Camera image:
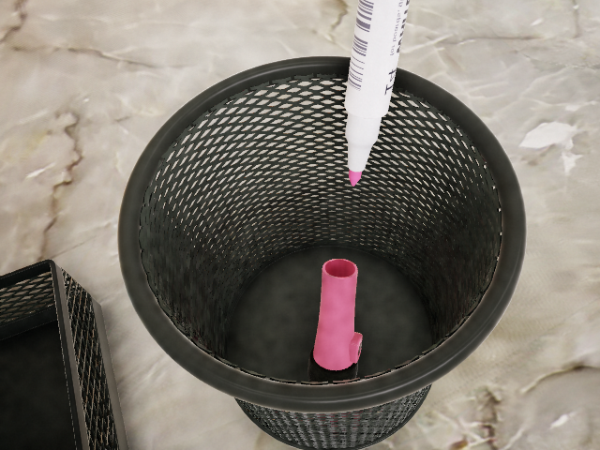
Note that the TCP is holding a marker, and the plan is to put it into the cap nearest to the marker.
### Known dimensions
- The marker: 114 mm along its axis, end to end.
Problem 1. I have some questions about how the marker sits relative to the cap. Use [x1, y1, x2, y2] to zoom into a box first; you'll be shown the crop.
[160, 40, 450, 330]
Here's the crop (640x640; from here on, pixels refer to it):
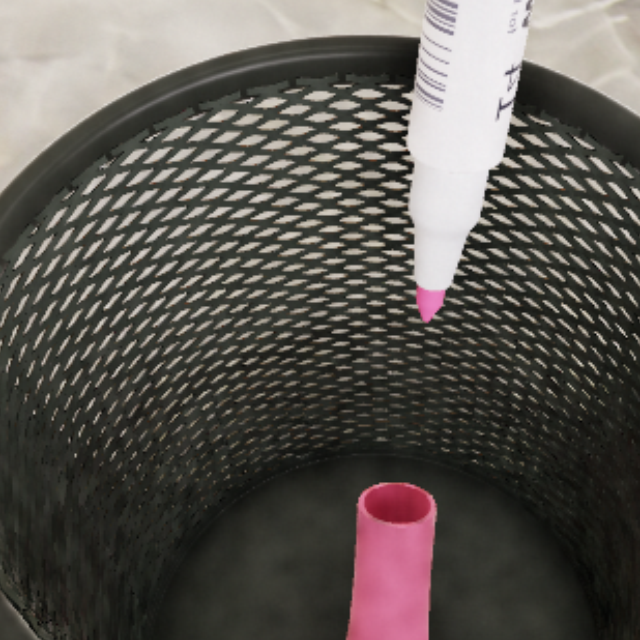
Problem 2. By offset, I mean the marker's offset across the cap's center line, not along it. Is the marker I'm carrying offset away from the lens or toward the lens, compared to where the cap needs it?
It's offset away from the lens.
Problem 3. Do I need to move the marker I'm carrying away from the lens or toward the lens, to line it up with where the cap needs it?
I need to move it toward the lens.
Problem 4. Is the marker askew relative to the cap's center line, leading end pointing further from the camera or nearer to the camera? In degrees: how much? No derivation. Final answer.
further, 11°
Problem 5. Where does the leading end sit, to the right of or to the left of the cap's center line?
right
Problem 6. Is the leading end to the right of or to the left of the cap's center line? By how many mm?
right, 2 mm
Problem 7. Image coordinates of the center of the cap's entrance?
(397, 503)
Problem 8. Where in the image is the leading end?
(426, 320)
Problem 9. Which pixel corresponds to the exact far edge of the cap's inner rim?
(398, 484)
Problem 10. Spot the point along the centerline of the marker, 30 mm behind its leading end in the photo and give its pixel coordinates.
(462, 100)
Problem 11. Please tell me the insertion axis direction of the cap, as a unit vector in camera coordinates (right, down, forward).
[-0.02, 0.86, 0.51]
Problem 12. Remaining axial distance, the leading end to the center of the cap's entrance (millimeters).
27 mm
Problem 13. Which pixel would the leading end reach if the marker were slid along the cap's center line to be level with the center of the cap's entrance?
(412, 498)
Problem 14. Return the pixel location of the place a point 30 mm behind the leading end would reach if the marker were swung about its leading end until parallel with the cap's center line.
(444, 80)
